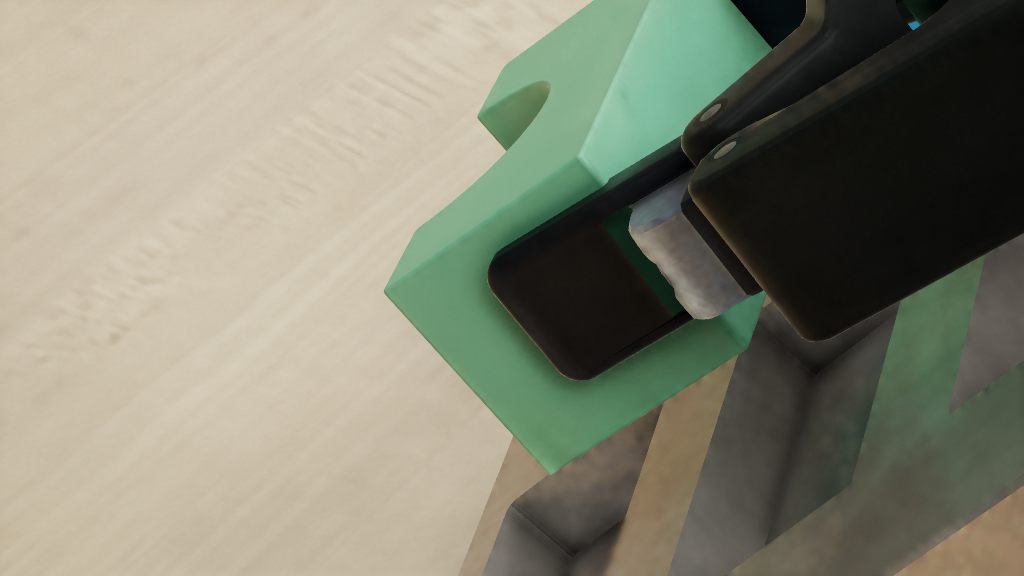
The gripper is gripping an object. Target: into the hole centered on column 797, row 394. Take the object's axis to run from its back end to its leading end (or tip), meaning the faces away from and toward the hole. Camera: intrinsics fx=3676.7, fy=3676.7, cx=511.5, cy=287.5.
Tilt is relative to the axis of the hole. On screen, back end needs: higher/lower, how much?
Lower, 6°
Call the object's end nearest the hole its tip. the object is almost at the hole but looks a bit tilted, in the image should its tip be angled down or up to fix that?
its tip should be angled up.
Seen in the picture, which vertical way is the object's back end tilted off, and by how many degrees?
Up, 6°
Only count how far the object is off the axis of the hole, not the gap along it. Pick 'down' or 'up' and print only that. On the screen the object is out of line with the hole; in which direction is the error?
up
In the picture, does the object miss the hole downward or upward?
It misses upward in the picture.
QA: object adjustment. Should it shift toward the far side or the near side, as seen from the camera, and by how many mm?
Near side, 27.7 mm
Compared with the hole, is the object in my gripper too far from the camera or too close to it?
It's too far from the camera.
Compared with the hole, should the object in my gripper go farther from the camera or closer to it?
It should go closer to the camera.
